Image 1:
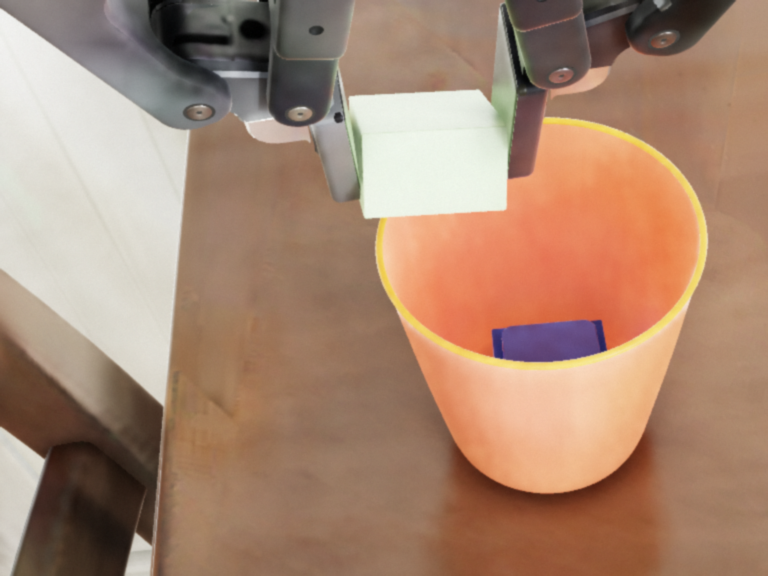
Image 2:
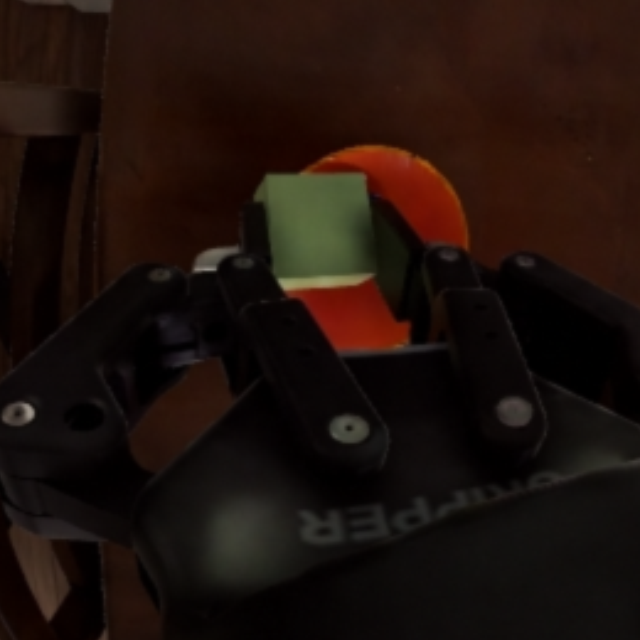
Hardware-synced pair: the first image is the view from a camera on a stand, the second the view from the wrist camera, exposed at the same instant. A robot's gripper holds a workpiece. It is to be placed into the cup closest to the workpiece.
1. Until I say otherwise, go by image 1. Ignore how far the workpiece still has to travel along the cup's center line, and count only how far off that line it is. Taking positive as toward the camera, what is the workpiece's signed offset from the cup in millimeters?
-5.8 mm
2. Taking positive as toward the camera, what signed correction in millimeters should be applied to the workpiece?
+5.8 mm
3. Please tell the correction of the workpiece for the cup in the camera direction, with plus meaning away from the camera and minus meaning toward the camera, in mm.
-5.8 mm
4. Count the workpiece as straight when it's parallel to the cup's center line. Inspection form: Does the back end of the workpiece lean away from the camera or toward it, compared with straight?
The back end leans 28° away from the camera.
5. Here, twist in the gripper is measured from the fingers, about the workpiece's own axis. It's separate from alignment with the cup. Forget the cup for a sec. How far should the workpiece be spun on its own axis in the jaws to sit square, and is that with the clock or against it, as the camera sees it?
4 degrees with the clock
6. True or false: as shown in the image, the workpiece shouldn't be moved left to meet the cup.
True
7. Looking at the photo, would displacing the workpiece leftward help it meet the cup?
No
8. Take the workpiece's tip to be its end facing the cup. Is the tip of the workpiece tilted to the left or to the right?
The tip is tilted to the left.
